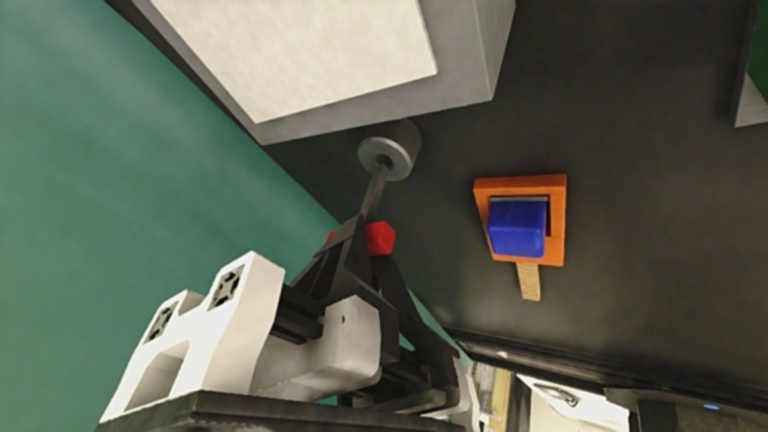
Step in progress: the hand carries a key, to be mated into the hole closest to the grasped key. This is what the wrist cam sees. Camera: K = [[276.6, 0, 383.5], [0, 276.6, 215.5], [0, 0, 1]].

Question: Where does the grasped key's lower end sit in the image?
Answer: (382, 167)

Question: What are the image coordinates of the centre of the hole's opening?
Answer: (383, 162)

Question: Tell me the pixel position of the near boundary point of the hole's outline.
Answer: (386, 155)

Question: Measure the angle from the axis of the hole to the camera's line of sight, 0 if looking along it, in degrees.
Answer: 49°

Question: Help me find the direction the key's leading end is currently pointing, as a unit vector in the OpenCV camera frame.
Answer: [0.22, -0.79, 0.57]

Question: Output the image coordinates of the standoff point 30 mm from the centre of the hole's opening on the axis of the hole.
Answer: (368, 191)

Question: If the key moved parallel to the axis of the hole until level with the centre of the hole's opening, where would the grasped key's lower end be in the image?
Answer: (384, 163)

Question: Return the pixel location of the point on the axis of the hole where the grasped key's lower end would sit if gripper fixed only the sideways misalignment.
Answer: (380, 166)

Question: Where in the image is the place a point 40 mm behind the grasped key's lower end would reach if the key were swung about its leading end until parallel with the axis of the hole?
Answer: (362, 208)

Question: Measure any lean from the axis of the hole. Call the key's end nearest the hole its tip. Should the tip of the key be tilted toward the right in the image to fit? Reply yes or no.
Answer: yes

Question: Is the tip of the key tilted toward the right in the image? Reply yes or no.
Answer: no

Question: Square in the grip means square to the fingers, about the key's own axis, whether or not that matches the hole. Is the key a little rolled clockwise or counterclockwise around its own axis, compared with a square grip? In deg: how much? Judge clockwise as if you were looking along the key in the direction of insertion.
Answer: Can't tell exactly from this view: probably between 7° clockwise and 26° counterclockwise. A closer look or another angle would help.

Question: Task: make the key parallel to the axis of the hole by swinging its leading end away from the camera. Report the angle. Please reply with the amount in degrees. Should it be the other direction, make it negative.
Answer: -5

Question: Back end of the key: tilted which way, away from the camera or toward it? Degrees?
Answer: Toward the camera, 5°
